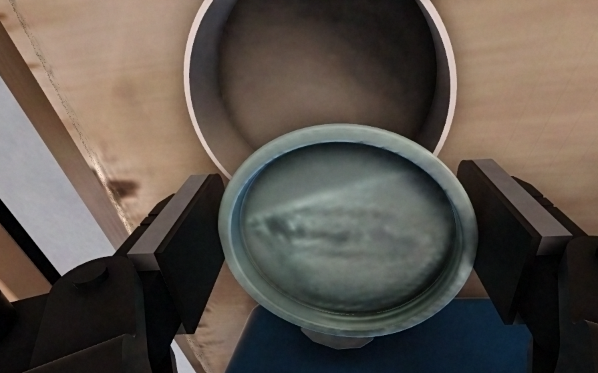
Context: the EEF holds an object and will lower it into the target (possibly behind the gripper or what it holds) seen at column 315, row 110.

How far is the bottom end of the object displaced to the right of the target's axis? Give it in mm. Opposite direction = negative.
13.0
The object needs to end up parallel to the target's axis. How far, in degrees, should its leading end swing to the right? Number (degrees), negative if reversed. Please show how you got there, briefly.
Leading end at (343, 234)
10 mm back along its center line: (340, 256)
If it were straight, that would be at (341, 258)
The difference has a component of 0.9 px to the left
At about 3.95 px/mm, that's 0.9 / 3.95 = 0.2 mm
Its tail end leans asin(0.2 / 10) = 1° that way, so its leading end points to the right
Final answer: -1
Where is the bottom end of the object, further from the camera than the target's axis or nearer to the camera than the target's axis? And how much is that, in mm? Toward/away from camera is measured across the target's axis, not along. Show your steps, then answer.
Leading end at (343, 234), target at (315, 110)
Gap along the axis ≈ 3.4 mm
Pushed straight in, it lands at (344, 226)
Its miss has a component of 107.2 px further from the camera
Scale that way ≈ 3.38 px/mm
Offset = 107.2 / 3.38 = 31.7 mm
Final answer: 31.7 mm further
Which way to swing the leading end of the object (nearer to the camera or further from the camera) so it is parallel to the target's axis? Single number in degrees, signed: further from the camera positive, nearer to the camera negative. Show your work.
If it were straight, the object would be seen about 39° from end-on
It's seen about 35° from end-on
Its tail end leans 39 - 35 = 4° nearer to the camera, so its leading end points further from the camera
Final answer: -4
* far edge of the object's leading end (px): (327, 304)
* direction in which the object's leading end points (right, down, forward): [0.13, -0.52, 0.84]
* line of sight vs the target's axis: 20°
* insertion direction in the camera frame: [0.12, -0.58, 0.81]
